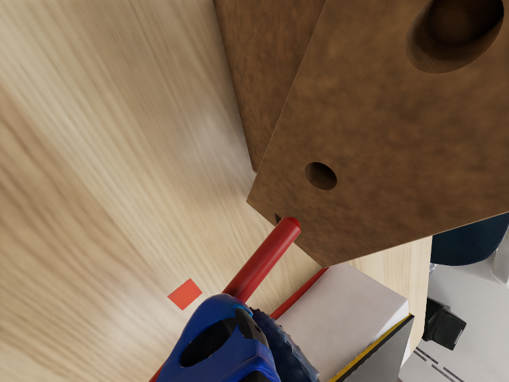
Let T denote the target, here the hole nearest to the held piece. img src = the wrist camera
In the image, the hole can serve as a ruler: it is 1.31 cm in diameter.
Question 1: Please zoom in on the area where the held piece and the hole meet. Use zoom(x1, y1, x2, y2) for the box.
zoom(210, 150, 390, 330)
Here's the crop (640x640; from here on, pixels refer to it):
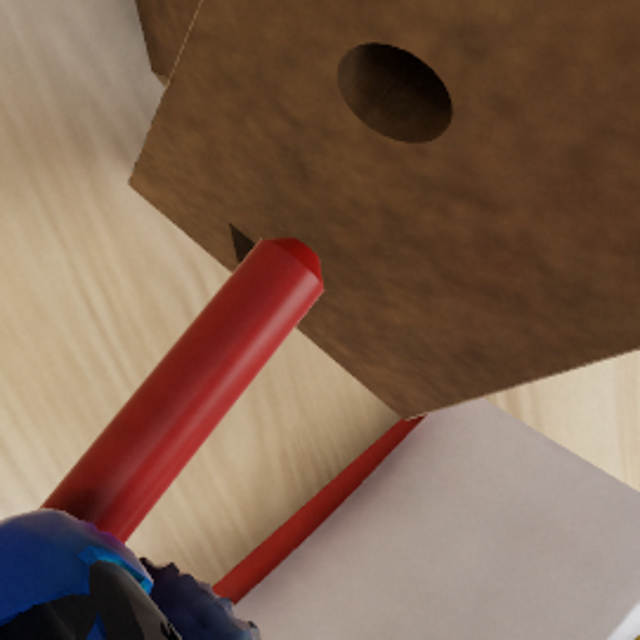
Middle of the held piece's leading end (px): [304, 248]
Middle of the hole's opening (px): [392, 94]
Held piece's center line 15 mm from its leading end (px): [209, 366]
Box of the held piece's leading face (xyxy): [278, 227, 331, 270]
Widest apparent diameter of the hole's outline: 127 px
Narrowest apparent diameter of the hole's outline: 85 px
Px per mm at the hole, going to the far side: 6.4
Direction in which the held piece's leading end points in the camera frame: [0.65, -0.73, 0.21]
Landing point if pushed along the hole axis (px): [390, 138]
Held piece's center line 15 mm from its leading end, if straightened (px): [216, 361]
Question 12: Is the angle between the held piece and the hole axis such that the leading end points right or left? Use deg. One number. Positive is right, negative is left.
1
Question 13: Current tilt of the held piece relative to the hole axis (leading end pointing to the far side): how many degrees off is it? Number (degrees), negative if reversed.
-16
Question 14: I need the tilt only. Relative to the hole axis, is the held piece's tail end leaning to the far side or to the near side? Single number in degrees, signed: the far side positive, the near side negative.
16
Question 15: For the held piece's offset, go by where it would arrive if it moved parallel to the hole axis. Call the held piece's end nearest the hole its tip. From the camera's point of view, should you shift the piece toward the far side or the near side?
The near side
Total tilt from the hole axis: 16°
